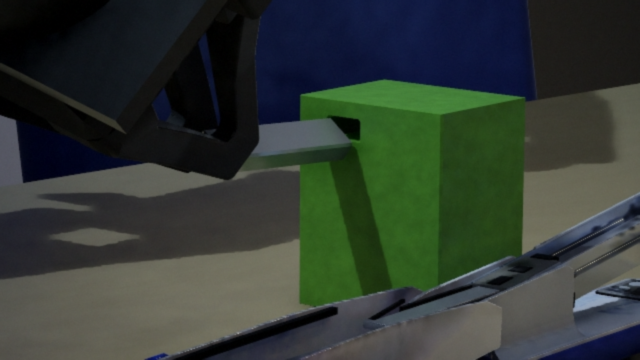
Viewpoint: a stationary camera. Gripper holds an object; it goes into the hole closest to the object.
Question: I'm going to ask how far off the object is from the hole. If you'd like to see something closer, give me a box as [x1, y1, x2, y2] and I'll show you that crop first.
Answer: [230, 40, 390, 200]
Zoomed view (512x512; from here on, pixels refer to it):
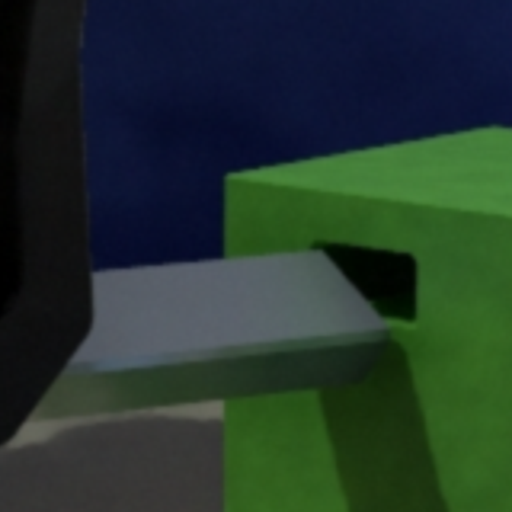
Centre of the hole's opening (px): [362, 284]
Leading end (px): [339, 314]
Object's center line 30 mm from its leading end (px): [116, 337]
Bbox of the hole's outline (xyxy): [308, 239, 417, 329]
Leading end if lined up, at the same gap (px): [354, 286]
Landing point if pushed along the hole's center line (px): [348, 312]
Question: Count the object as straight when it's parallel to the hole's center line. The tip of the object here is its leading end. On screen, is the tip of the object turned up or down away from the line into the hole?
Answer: down
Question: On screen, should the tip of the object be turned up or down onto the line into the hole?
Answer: up
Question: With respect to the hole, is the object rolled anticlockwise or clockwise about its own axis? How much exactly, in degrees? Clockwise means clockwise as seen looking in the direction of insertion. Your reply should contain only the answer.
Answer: Clockwise, 36.1 degrees
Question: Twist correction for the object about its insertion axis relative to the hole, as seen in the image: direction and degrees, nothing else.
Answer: counterclockwise 36.1°
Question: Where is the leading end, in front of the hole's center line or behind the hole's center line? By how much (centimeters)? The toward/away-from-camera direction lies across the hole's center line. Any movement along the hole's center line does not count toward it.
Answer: Behind, 0.2 cm
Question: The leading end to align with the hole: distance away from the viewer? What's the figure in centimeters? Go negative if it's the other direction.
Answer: -0.2
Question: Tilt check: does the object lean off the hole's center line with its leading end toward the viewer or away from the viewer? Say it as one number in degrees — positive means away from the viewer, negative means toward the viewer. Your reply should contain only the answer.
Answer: 0.7
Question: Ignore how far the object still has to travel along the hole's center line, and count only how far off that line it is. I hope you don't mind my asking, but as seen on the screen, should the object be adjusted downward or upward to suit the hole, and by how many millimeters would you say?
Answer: Upward, 2 mm
